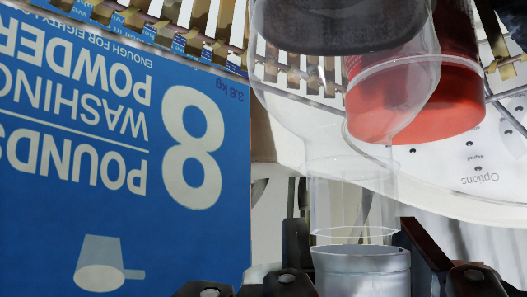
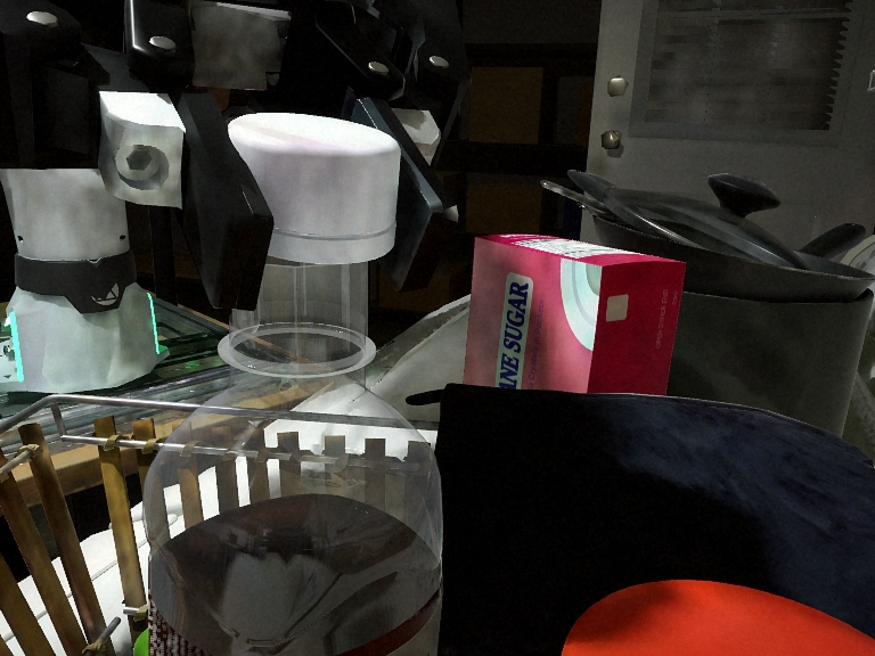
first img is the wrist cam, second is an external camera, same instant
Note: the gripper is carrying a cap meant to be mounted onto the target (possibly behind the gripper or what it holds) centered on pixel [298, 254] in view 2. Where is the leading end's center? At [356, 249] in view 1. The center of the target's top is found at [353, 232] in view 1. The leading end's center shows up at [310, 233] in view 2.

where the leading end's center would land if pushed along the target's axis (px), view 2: [311, 256]
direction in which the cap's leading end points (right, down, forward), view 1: [0.00, -1.00, 0.09]
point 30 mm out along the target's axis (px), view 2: [294, 92]

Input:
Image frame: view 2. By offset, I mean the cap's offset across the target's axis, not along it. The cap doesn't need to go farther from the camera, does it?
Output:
Yes, it does.

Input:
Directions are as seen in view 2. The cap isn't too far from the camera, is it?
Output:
No, it isn't.
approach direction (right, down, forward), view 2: [-0.03, 0.96, 0.28]

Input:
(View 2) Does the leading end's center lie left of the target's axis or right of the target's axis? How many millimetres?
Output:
right, 2 mm

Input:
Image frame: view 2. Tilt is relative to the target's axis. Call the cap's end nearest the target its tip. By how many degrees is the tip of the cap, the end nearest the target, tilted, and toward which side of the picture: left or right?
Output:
4.7° to the left
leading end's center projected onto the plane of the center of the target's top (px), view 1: [355, 234]
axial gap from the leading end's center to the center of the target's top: 4 mm

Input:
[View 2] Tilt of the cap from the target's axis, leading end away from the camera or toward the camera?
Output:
away

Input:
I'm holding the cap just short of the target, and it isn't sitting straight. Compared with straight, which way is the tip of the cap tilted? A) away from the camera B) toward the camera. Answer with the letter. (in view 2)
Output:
A
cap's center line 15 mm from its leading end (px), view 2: [316, 155]

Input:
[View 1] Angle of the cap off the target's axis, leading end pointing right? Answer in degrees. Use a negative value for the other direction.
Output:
1.8
